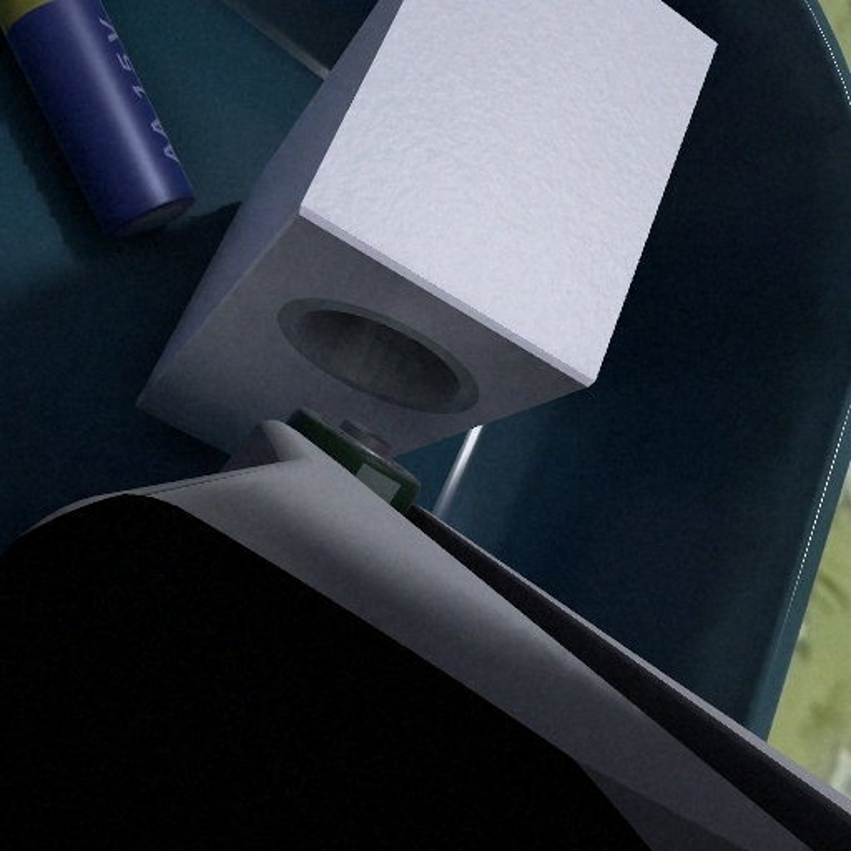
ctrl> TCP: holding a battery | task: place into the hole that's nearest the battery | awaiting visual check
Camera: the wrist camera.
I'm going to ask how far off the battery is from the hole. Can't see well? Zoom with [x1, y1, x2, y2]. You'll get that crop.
[170, 240, 480, 550]
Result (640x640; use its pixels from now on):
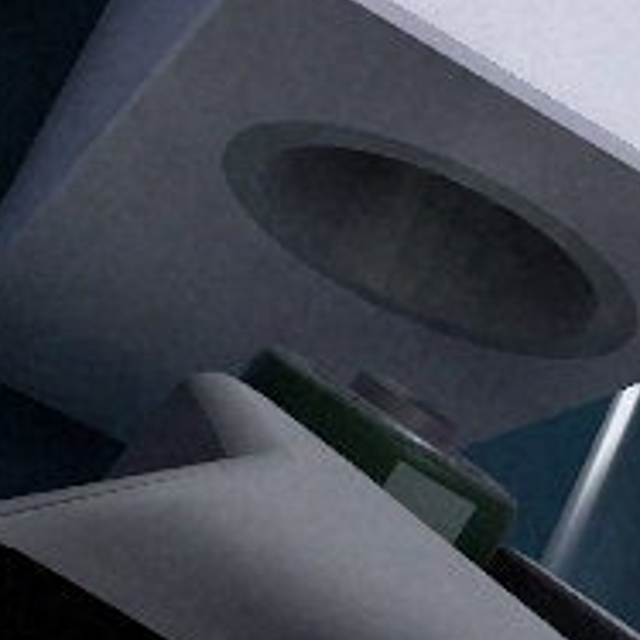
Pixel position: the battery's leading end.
(412,394)
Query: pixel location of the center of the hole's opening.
(428,248)
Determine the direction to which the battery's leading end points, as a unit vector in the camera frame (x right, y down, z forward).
[0.54, -0.84, -0.01]
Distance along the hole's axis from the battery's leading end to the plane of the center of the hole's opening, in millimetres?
6.6 mm
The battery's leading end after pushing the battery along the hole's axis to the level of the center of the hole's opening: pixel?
(467,269)
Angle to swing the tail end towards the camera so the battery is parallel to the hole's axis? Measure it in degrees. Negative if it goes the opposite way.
+20
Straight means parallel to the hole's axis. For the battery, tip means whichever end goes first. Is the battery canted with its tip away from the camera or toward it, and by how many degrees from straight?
Tip toward the camera, 20°
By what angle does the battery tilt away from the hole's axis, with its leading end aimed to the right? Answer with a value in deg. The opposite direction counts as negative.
+9
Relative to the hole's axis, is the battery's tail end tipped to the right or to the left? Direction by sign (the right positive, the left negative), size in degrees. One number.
-9
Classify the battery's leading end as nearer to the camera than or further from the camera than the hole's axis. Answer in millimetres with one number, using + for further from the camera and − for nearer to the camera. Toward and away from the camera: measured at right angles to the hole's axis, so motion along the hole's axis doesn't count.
+0.4
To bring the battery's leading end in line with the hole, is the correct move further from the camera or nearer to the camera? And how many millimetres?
nearer, 0.4 mm
